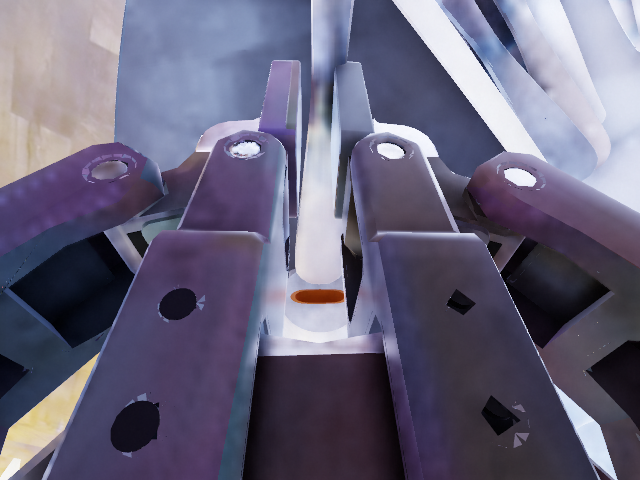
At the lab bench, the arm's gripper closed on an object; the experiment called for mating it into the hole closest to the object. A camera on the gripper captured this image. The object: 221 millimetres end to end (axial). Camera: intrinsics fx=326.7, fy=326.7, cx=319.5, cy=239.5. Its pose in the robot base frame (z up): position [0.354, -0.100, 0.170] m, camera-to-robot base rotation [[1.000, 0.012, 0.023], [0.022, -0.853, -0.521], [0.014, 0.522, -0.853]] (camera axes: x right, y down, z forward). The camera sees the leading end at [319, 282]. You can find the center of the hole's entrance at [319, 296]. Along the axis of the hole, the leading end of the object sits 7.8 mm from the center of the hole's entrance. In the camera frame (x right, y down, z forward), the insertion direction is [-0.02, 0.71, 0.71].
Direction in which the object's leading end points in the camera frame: [-0.03, 0.70, 0.71]
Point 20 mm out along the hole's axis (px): [321, 268]
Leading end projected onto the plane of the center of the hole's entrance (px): [319, 293]
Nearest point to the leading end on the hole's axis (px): [320, 286]
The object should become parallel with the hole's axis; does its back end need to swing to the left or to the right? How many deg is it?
0°
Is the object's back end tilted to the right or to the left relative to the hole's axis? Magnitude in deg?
0°
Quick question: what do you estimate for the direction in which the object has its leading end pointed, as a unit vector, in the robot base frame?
[0.00, -0.97, -0.24]
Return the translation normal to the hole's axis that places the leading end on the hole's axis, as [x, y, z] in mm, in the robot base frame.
[0.3, -0.4, 1.8]
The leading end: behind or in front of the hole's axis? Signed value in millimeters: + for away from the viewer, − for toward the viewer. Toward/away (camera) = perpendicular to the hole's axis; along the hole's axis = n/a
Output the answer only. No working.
2
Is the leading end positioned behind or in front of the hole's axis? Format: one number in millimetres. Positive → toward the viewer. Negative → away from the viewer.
-2
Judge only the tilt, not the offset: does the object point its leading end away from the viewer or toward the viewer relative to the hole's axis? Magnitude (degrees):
0°
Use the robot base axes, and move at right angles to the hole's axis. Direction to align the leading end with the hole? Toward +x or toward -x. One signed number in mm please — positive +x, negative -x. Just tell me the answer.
0
